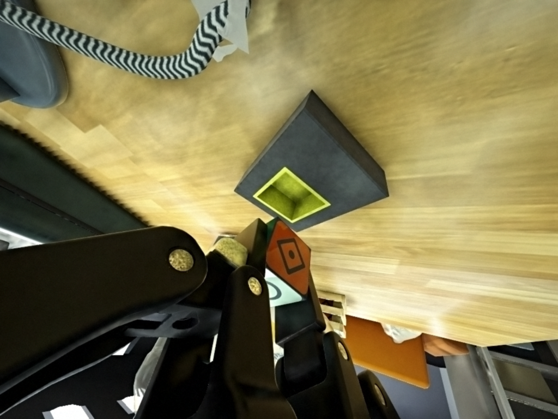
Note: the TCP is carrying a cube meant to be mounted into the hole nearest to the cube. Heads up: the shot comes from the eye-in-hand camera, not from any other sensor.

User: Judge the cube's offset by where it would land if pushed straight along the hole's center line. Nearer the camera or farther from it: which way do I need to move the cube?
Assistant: Nearer the camera.
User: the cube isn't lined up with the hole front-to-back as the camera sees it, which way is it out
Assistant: back, away from the camera
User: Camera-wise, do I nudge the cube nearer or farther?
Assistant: nearer
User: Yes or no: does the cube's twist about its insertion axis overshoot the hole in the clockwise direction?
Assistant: Yes
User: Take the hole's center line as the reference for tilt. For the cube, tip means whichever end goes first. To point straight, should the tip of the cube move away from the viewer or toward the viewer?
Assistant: toward
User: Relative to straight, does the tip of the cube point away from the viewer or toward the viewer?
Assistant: away
